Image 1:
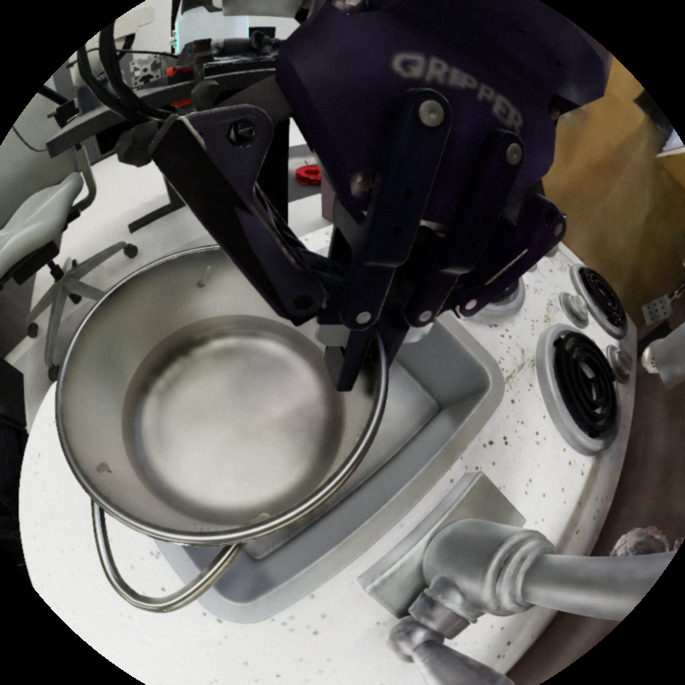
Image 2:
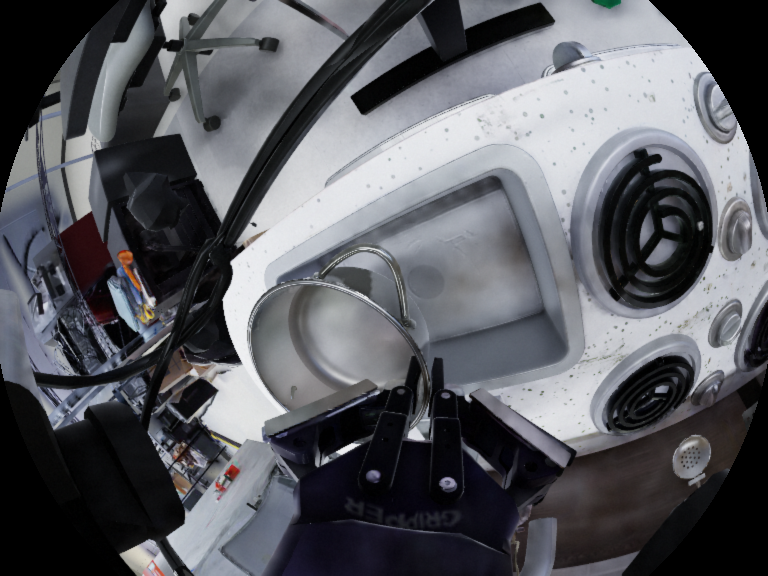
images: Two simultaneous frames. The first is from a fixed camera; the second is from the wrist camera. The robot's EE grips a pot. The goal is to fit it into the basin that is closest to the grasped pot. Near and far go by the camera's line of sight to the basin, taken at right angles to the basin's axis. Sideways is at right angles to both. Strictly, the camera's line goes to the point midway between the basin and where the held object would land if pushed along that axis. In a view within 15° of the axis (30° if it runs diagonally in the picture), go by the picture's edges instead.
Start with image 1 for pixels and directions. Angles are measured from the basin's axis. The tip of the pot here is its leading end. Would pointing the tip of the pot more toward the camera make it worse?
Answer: Yes

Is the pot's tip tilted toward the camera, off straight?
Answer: Yes.

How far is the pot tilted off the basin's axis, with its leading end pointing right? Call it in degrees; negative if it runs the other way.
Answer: -6

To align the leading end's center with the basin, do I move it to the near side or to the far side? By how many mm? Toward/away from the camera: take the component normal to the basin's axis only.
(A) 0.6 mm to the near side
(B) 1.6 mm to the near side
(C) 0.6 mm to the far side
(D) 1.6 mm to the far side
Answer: D

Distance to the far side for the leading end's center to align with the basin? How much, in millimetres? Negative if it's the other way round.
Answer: +1.6
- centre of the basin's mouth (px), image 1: [302, 391]
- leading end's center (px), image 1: [231, 414]
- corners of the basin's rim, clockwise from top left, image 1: [107, 387], [355, 246], [497, 379], [232, 612]
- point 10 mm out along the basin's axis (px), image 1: [302, 385]
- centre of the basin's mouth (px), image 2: [411, 321]
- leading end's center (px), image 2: [359, 333]
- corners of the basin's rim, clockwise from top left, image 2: [269, 281], [514, 159], [571, 360], [354, 400]
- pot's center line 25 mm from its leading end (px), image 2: [347, 349]
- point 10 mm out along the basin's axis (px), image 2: [407, 328]
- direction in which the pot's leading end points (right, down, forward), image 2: [0.26, -0.33, 0.91]
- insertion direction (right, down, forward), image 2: [0.32, -0.46, 0.83]
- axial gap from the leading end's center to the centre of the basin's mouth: 11.9 mm
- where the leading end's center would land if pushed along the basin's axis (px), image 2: [364, 325]
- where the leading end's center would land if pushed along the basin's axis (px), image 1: [236, 420]

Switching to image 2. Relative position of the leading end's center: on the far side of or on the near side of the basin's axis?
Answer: far side

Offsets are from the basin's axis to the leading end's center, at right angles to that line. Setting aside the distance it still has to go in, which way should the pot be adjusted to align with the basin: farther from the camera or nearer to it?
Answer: Nearer
